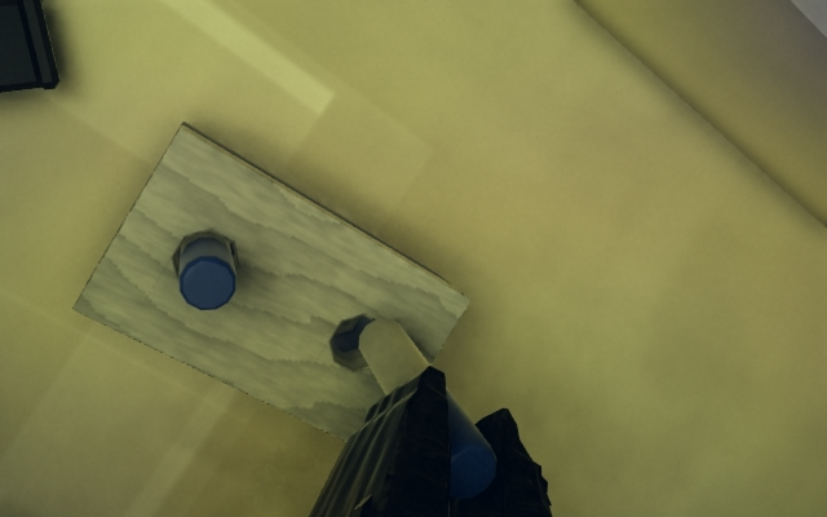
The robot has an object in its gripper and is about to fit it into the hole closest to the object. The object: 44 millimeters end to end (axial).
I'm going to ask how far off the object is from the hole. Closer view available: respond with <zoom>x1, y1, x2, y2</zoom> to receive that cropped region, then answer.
<zoom>270, 270, 430, 430</zoom>
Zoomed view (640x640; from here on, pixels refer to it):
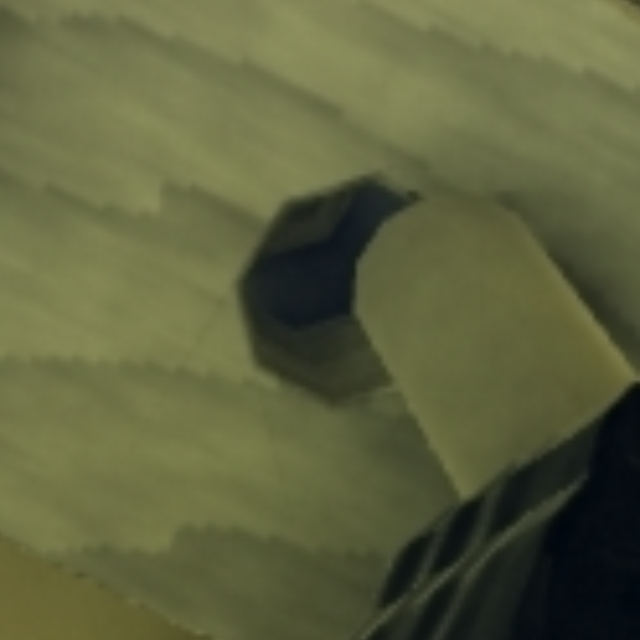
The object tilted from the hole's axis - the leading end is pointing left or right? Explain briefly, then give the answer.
Leading end at (444, 278)
10 mm back along its center line: (506, 372)
If it were straight, that would be at (497, 348)
The difference has a component of 9.4 px right
At about 22.43 px/mm, that's 9.4 / 22.43 = 0.4 mm
Its back end leans asin(0.4 / 10) = 2° that way, so its leading end points left
Final answer: Left
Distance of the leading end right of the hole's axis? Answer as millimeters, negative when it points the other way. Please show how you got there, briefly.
Leading end at (444, 278), hole at (356, 294)
Gap along the axis ≈ 2.9 mm
Pushed straight in, it lands at (430, 260)
Its miss has a component of 74.2 px right
Scale that way ≈ 20.81 px/mm
Offset = 74.2 / 20.81 = 3.6 mm
Final answer: 3.6
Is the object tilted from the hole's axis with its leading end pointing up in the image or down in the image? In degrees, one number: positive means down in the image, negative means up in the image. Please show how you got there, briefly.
Leading end at (444, 278)
10 mm back along its center line: (506, 372)
If it were straight, that would be at (497, 348)
The difference has a component of 25.6 px down in the image
At about 21.88 px/mm, that's 25.6 / 21.88 = 1.2 mm
Its back end leans asin(1.2 / 10) = 7° that way, so its leading end points up in the image
Final answer: -7
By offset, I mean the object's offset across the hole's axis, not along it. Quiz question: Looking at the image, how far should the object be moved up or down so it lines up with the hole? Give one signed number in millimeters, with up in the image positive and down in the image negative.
-1.4 mm
